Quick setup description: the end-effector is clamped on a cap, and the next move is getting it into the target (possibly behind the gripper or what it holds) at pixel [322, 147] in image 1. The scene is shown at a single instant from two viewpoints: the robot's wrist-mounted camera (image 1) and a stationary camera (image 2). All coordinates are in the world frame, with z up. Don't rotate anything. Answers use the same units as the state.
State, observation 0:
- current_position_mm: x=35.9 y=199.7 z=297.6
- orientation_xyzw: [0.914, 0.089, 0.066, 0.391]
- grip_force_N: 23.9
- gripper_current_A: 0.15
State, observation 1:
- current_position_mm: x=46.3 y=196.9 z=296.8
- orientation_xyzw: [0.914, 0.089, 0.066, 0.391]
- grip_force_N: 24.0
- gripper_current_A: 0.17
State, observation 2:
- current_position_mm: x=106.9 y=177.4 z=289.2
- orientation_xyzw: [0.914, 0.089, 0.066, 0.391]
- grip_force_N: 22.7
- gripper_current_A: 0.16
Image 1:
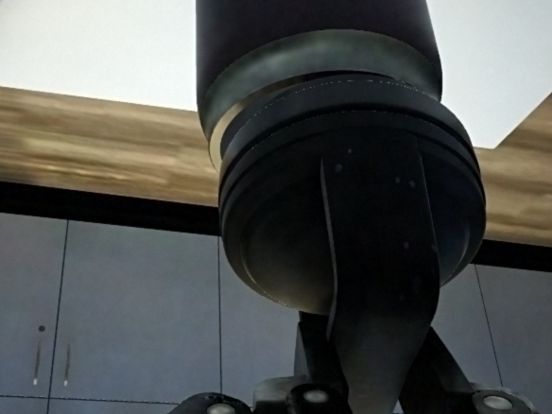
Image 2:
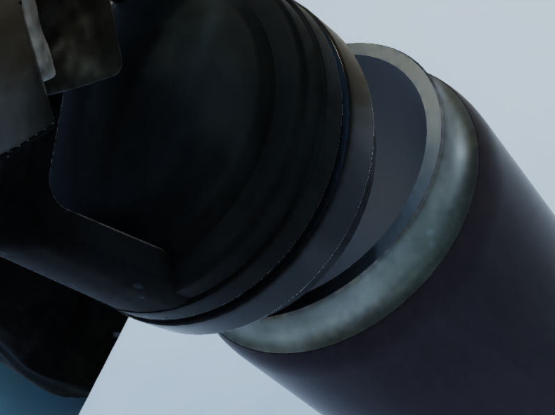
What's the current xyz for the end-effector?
x=106.9 y=177.4 z=289.2
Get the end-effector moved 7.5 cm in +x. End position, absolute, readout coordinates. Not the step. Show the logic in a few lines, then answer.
Now at x=106.9 y=177.4 z=289.2
Move by x=75.0 y=0.0 z=0.0
x: 106.9 + 75.0 = 181.9
y: 177.4 + 0.0 = 177.4
z: 289.2 + 0.0 = 289.2
=> x=181.9 y=177.4 z=289.2
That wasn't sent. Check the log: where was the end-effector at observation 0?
x=35.9 y=199.7 z=297.6
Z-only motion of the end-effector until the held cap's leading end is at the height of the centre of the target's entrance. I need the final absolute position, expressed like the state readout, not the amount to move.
x=106.9 y=177.4 z=275.8
